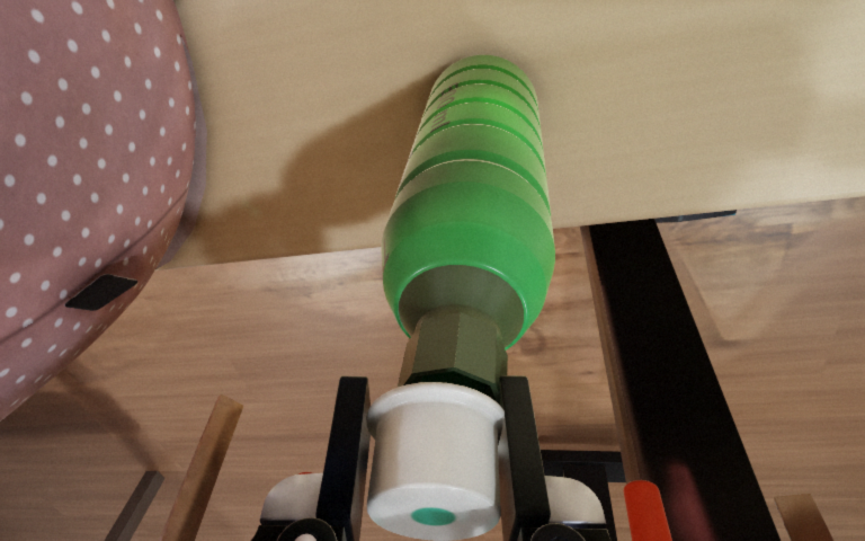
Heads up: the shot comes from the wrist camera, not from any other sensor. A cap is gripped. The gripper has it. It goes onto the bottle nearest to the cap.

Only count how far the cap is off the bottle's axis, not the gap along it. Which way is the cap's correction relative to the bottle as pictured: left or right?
Right
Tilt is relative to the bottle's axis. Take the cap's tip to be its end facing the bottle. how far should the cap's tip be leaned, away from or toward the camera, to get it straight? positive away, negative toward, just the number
+4.8°
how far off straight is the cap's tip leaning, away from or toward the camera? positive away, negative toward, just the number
-4.8°
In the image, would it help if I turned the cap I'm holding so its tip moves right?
Yes
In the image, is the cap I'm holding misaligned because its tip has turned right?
No
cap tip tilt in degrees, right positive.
-4.3
